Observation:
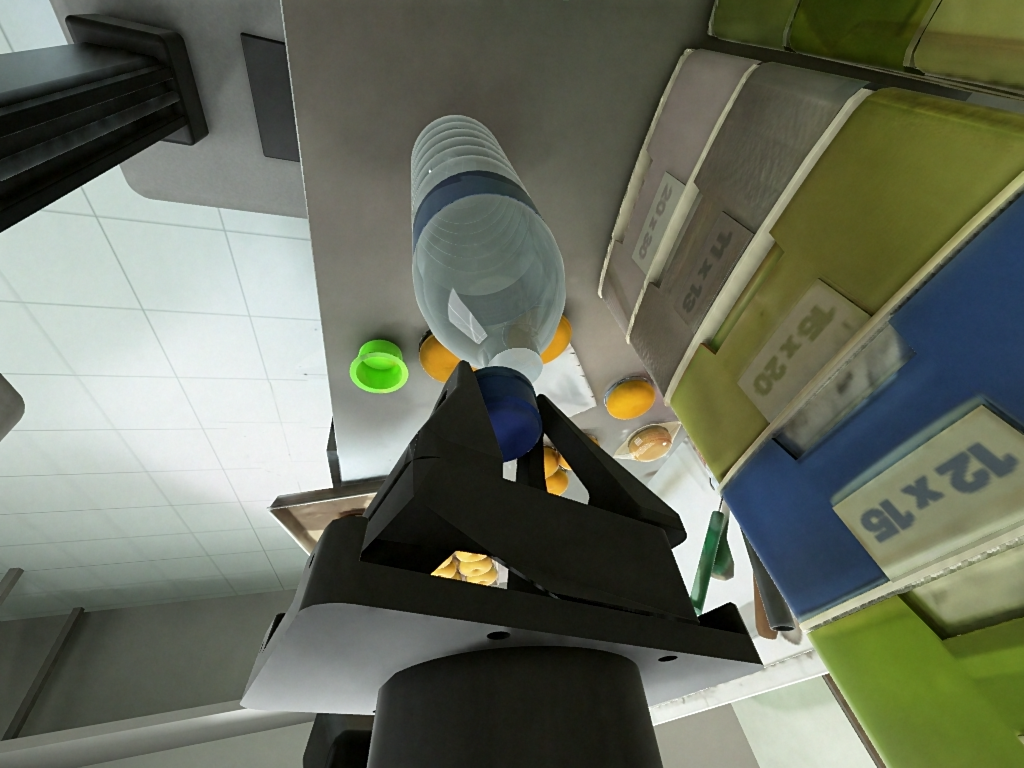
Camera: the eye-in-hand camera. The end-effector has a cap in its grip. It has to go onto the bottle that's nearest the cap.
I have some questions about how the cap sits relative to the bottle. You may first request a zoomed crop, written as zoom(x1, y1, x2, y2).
zoom(370, 250, 580, 460)
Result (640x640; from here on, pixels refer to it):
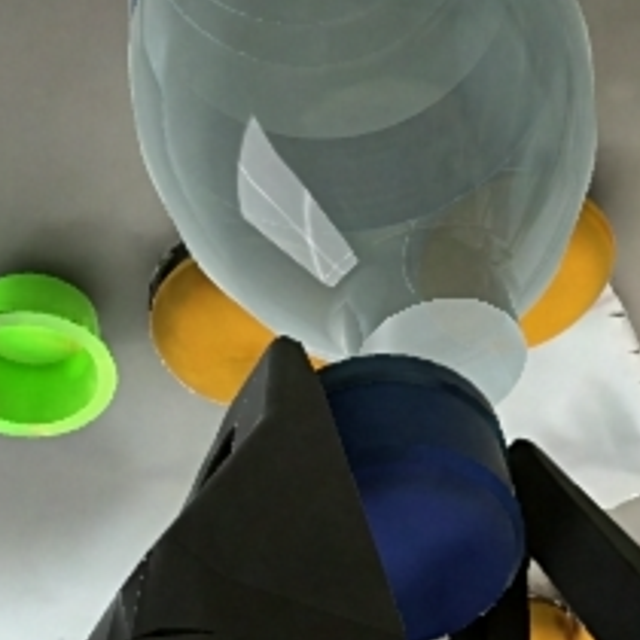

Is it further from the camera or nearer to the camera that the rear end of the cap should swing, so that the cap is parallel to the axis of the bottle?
Further

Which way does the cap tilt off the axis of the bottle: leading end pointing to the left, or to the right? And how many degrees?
Right, 1°

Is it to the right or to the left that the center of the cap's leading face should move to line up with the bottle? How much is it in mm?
Right, 12.0 mm

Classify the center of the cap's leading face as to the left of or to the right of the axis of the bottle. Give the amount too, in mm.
Left, 12.0 mm
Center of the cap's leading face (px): (377, 464)
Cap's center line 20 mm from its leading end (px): (394, 561)
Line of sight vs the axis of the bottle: 44°
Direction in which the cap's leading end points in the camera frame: [-0.14, -0.56, 0.82]
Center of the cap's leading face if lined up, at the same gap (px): (463, 448)
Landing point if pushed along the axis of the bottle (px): (360, 381)
